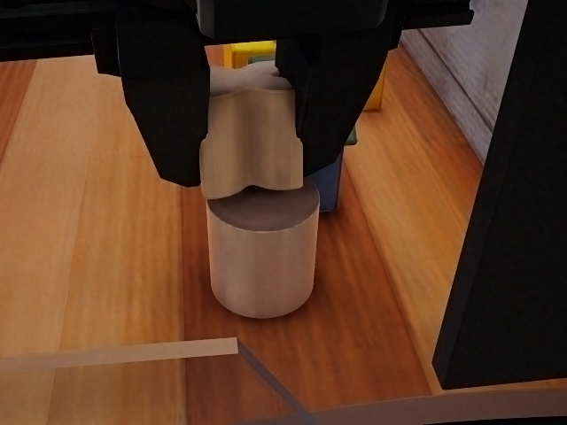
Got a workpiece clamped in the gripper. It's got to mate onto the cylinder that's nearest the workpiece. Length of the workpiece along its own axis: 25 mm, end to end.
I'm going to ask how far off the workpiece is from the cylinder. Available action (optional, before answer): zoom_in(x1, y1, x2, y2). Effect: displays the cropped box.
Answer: zoom_in(110, 10, 400, 300)
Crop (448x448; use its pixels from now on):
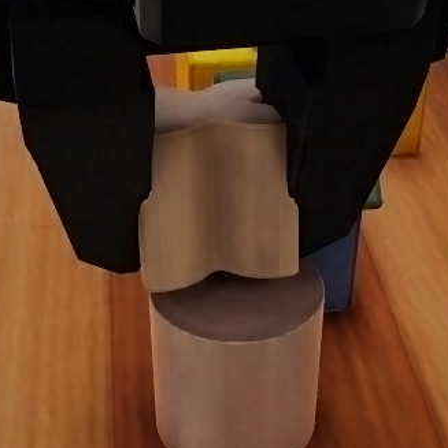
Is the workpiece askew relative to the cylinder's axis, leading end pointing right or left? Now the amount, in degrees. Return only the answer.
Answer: right, 2°
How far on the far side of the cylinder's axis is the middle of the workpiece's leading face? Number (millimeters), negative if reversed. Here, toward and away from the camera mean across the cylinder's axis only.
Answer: 3.8
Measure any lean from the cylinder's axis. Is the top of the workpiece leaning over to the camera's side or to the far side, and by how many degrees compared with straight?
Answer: To the far side, 10 degrees.
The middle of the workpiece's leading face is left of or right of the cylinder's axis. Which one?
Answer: left
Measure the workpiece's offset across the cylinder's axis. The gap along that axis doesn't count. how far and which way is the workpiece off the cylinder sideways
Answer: 4.2 mm left
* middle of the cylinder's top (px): (237, 285)
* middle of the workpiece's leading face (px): (211, 253)
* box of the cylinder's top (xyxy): [149, 236, 324, 340]
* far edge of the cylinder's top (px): (236, 236)
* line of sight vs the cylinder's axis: 53°
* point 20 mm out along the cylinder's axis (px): (238, 180)
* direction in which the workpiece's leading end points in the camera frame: [0.02, 0.88, 0.48]
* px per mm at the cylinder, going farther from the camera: 3.6
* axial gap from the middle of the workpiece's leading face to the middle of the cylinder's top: 3.8 mm
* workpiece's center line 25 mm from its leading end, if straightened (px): (210, 115)
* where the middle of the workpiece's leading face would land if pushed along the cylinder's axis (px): (211, 271)
